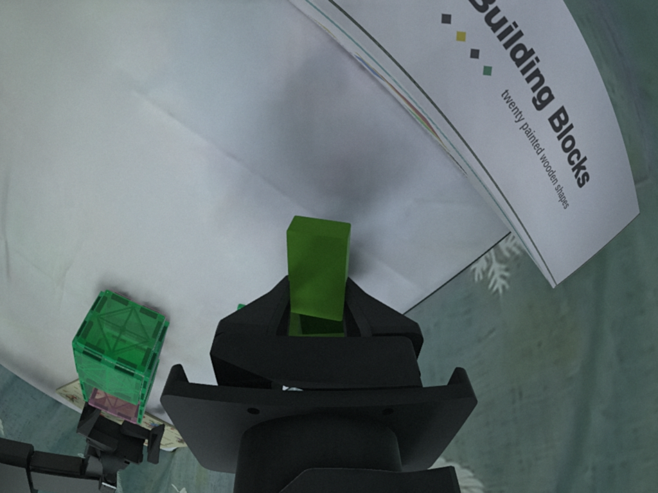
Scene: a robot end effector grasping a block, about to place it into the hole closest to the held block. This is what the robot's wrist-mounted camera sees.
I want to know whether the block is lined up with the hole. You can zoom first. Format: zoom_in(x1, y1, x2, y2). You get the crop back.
zoom_in(200, 160, 410, 370)
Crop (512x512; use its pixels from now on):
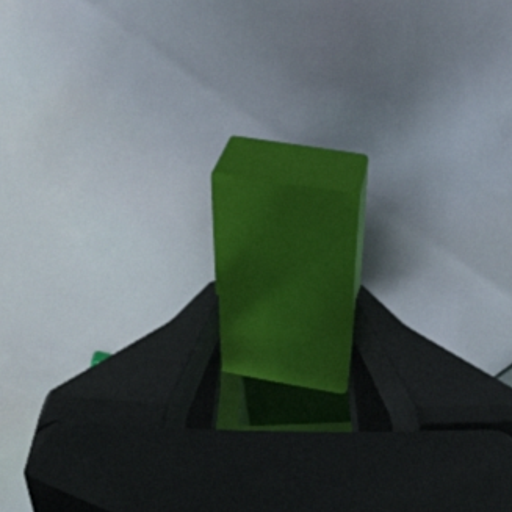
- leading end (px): (288, 361)
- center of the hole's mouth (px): (307, 394)
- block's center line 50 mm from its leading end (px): (300, 196)
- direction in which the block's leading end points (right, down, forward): [-0.07, 0.79, 0.61]
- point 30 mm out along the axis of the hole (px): (301, 316)
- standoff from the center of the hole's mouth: 24 mm
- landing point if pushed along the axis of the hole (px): (294, 422)

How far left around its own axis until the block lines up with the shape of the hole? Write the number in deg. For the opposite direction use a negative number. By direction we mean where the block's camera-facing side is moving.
-11

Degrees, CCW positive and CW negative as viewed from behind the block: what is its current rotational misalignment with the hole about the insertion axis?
-11°

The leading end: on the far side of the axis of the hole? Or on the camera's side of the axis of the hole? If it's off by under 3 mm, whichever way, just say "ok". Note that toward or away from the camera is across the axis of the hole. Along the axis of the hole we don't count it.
camera's side

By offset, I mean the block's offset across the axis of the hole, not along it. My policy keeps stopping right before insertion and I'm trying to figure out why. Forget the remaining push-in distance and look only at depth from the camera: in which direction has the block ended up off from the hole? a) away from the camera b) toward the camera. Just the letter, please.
b

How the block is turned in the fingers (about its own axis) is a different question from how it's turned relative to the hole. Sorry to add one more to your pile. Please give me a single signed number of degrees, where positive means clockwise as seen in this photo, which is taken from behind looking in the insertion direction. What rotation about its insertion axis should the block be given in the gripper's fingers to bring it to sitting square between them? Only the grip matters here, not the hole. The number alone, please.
-12

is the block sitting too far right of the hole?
no

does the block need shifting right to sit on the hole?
yes

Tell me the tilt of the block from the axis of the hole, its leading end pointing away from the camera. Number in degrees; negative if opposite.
+1

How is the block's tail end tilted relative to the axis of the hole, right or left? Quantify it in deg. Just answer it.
right, 6°

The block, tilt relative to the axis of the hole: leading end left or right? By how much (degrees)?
left, 6°

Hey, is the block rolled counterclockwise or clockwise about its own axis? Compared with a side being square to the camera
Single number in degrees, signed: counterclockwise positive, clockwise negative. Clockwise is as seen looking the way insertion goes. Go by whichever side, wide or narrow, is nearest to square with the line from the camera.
-8
